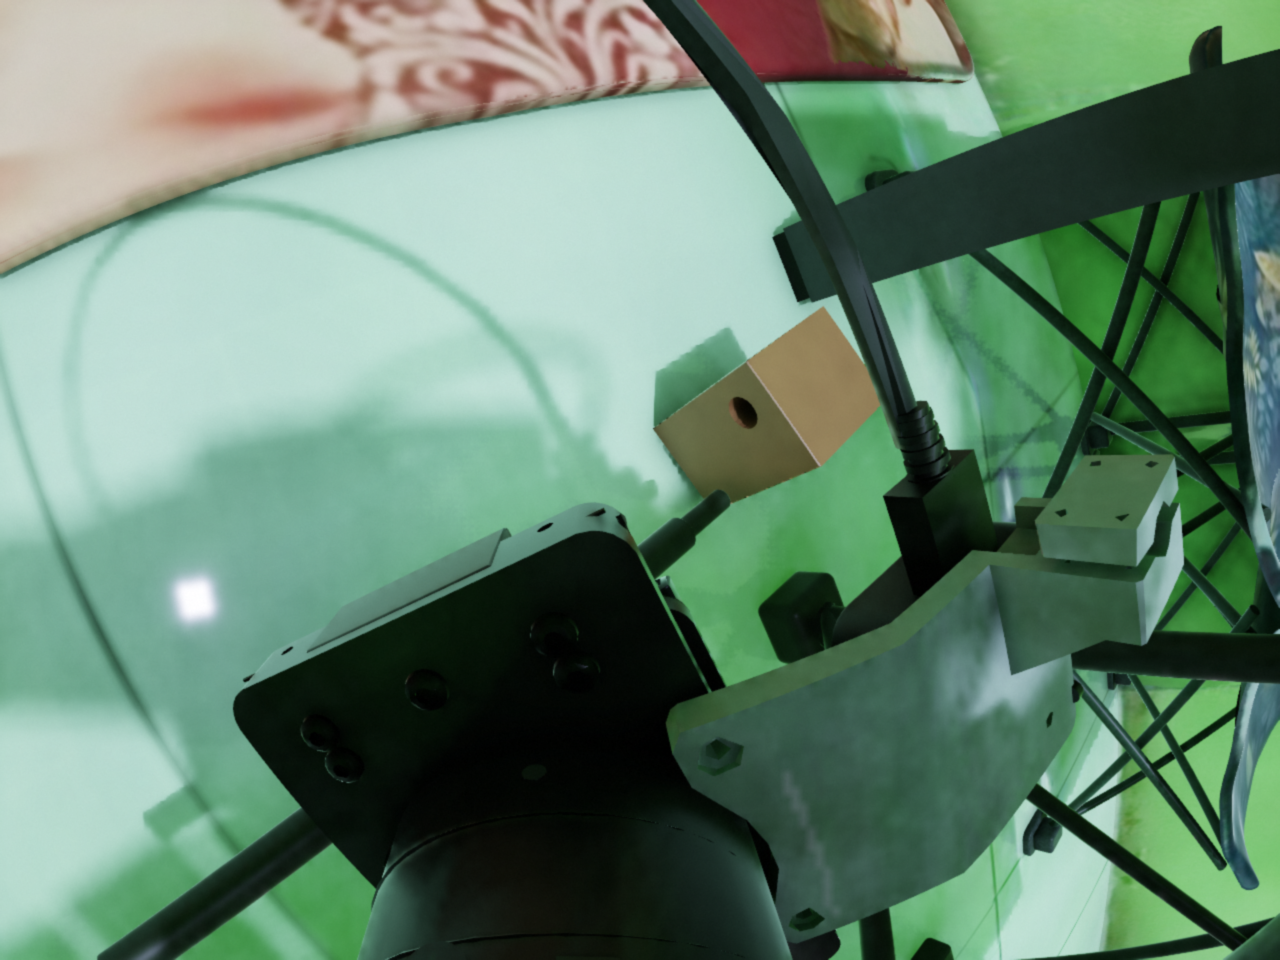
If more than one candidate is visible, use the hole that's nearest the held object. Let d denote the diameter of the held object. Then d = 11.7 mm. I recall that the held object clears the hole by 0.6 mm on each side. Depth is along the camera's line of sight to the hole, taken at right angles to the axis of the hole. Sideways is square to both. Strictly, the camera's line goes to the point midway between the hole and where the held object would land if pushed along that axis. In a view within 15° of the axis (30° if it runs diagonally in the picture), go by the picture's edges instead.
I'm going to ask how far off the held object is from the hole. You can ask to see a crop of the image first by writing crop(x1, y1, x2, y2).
crop(630, 350, 870, 590)
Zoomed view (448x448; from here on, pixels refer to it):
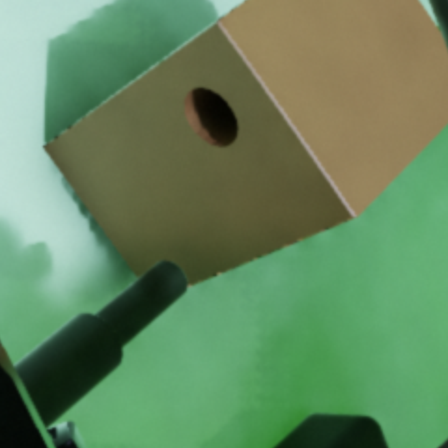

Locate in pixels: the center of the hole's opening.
[210, 117]

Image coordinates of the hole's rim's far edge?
[195, 132]

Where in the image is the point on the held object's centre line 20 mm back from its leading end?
[107, 331]

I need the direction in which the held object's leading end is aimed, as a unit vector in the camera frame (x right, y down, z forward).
[0.66, -0.48, 0.58]

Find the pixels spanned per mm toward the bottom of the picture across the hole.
5.2

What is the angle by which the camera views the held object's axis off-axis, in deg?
49

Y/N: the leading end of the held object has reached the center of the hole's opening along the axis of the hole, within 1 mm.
no

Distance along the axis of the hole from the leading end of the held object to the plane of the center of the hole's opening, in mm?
23.2 mm

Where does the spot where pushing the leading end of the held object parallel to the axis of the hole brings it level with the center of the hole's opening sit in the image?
[245, 211]

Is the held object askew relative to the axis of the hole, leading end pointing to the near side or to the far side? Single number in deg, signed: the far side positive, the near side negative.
6

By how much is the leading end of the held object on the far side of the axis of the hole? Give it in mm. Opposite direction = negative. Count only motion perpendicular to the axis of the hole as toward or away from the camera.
10.6

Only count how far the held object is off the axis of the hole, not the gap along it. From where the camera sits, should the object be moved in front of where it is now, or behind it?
in front

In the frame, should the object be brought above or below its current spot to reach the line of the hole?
Above

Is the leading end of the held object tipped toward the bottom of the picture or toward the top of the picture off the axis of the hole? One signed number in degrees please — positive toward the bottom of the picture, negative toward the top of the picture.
1

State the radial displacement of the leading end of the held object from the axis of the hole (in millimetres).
21.1
